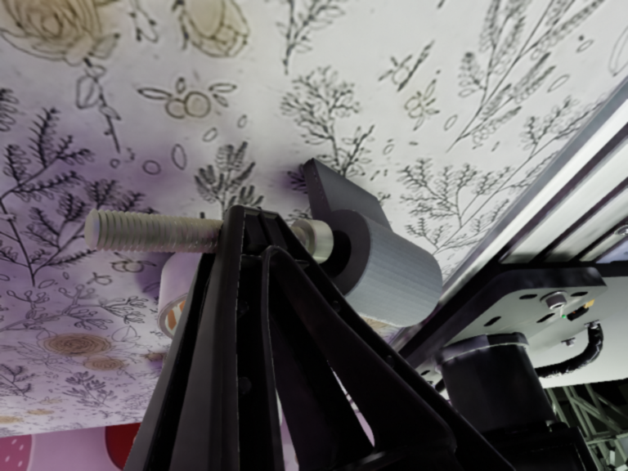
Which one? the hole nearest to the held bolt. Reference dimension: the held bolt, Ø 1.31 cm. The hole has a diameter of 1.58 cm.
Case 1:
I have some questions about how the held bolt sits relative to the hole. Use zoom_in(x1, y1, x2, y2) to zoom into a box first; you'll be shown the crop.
zoom_in(150, 100, 370, 320)
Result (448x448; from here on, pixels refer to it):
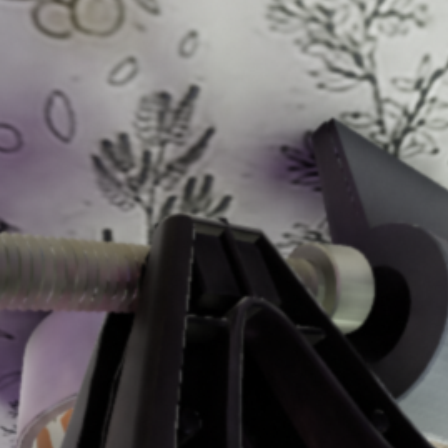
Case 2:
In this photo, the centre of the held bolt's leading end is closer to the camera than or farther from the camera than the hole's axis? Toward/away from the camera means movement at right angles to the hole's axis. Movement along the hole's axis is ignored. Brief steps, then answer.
Leading end at (345, 290), hole at (370, 315)
Gap along the axis ≈ 4.4 mm
Pushed straight in, it lands at (365, 298)
Its miss has a component of 11.3 px farther from the camera
Scale that way ≈ 4.39 px/mm
Offset = 11.3 / 4.39 = 2.6 mm
Final answer: Farther
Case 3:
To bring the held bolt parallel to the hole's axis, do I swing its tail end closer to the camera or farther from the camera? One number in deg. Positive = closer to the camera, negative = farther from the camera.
-7
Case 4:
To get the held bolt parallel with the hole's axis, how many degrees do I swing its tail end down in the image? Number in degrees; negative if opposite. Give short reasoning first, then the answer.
Leading end at (345, 290)
30 mm back along its center line: (175, 280)
If it were straight, that would be at (178, 216)
The difference has a component of 59.4 px down in the image
At about 8.01 px/mm, that's 59.4 / 8.01 = 7.4 mm
Its tail end leans asin(7.4 / 30) = 14° that way, so its leading end points up in the image
Final answer: -14
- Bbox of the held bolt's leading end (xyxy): [315, 246, 377, 333]
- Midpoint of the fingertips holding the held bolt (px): (191, 262)
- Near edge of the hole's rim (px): (404, 330)
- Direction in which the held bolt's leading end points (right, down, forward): [0.71, 0.05, 0.70]
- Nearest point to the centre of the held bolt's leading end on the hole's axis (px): (350, 306)
